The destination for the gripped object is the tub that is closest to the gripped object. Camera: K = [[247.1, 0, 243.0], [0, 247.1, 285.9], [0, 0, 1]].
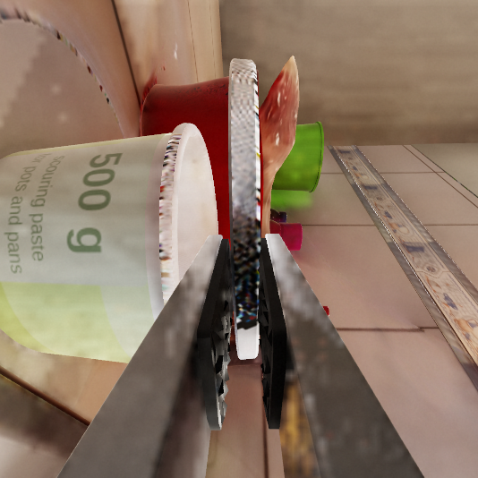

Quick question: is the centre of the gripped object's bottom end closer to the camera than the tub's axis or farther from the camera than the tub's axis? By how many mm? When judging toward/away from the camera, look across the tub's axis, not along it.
Unclear from this view: probably between 12 mm closer and 1 mm farther. A closer look or another angle would help.
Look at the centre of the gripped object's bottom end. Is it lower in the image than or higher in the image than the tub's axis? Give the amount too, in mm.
15 mm higher
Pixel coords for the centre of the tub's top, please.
[207, 258]
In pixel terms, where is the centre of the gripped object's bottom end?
[238, 228]
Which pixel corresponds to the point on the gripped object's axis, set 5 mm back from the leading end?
[248, 228]
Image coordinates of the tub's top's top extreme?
[203, 135]
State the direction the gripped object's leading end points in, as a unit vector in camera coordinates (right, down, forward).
[-1.00, 0.02, 0.02]
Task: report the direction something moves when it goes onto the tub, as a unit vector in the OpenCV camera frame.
[-1.00, 0.01, 0.02]
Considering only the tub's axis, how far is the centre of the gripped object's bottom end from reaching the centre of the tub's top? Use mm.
17 mm
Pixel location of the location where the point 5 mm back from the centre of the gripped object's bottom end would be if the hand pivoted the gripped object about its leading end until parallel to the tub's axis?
[248, 228]
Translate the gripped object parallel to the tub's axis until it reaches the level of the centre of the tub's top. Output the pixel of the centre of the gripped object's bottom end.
[204, 229]
